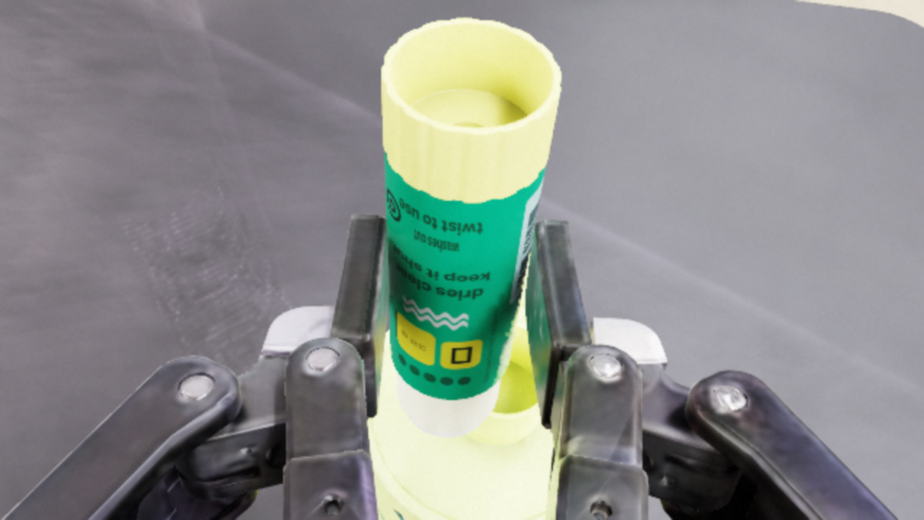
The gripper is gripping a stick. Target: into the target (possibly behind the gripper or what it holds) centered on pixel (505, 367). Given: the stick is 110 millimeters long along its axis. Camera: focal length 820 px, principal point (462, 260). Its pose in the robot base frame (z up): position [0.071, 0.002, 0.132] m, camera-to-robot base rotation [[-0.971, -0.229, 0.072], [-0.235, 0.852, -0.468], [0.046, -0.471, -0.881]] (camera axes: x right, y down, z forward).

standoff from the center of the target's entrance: 11.2 mm

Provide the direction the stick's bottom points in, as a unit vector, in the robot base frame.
[-0.04, 0.18, -0.98]
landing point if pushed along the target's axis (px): (445, 409)

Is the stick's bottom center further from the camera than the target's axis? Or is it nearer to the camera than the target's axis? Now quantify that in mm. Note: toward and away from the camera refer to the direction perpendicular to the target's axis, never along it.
nearer, 15.6 mm

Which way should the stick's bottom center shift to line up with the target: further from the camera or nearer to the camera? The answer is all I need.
further
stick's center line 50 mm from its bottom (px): (455, 285)

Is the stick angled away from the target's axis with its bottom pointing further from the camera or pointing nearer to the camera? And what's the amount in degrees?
nearer, 10 degrees
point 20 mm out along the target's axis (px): (511, 341)
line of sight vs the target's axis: 21 degrees

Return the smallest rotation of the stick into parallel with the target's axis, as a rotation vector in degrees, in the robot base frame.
[-10, -2, 0]
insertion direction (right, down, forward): [-0.05, 0.47, 0.88]
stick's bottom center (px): (446, 396)
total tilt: 10 degrees
